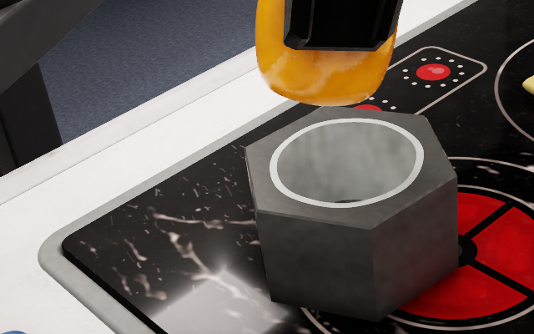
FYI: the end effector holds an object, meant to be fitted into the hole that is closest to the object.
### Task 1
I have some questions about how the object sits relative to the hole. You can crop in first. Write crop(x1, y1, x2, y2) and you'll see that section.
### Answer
crop(160, 0, 450, 290)
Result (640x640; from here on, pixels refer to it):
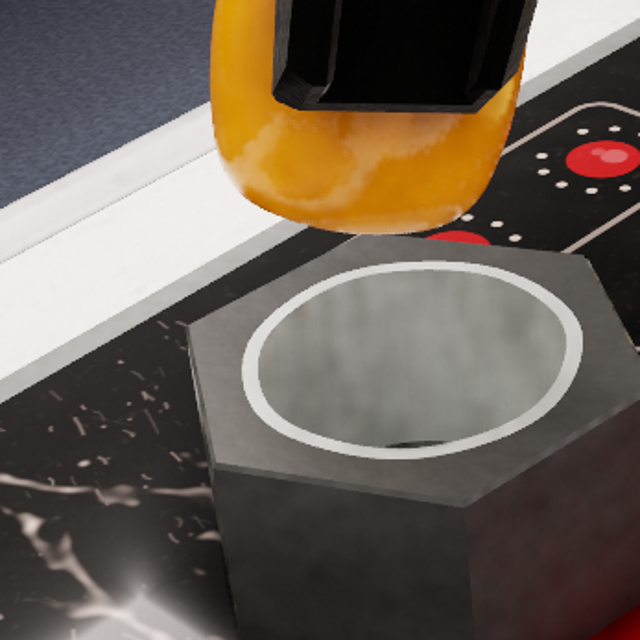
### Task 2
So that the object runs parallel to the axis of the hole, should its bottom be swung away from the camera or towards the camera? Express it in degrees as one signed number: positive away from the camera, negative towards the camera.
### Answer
+7
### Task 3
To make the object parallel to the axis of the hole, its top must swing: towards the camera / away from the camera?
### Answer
Towards
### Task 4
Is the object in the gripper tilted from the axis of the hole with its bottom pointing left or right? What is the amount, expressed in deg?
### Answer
Left, 14°
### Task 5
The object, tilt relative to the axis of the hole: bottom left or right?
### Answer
Left
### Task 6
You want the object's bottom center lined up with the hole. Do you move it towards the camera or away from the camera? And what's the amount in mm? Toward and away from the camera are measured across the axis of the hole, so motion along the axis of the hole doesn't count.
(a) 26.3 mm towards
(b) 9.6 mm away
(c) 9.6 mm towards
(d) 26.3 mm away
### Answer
c
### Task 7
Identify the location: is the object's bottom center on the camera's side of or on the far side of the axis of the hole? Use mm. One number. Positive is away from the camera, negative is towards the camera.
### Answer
+9.6
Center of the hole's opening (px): (409, 353)
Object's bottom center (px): (344, 195)
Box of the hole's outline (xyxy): [257, 269, 566, 447]
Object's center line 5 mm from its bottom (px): (350, 157)
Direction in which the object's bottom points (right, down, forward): [-0.12, 0.88, 0.46]
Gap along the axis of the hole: 18.3 mm
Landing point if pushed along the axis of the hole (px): (357, 316)
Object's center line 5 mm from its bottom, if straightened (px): (340, 160)
